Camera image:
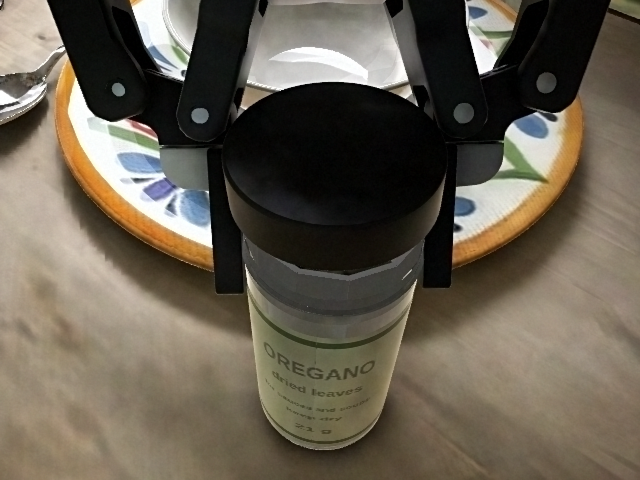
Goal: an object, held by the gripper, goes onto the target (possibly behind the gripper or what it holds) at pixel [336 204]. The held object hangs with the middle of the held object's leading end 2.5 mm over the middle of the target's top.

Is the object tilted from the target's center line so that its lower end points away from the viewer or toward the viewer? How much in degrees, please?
toward, 2.2°
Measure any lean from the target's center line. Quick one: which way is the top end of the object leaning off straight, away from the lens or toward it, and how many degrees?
Away from the lens, 2.2°
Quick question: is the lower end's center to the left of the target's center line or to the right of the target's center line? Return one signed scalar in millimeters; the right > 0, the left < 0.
-0.7
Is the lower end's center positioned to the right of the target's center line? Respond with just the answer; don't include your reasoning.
no
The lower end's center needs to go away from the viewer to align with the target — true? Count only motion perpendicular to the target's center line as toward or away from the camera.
no
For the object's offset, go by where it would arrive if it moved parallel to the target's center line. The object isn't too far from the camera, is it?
Yes, it is.
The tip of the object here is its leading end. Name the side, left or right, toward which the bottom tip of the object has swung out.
right
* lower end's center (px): [334, 189]
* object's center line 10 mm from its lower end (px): [335, 157]
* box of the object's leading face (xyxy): [228, 123, 440, 272]
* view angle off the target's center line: 42.1°
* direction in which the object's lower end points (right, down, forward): [0.00, 0.66, 0.75]
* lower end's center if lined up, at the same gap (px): [336, 196]
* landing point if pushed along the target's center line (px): [333, 196]
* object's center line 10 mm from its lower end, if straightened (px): [337, 159]
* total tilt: 3.5°
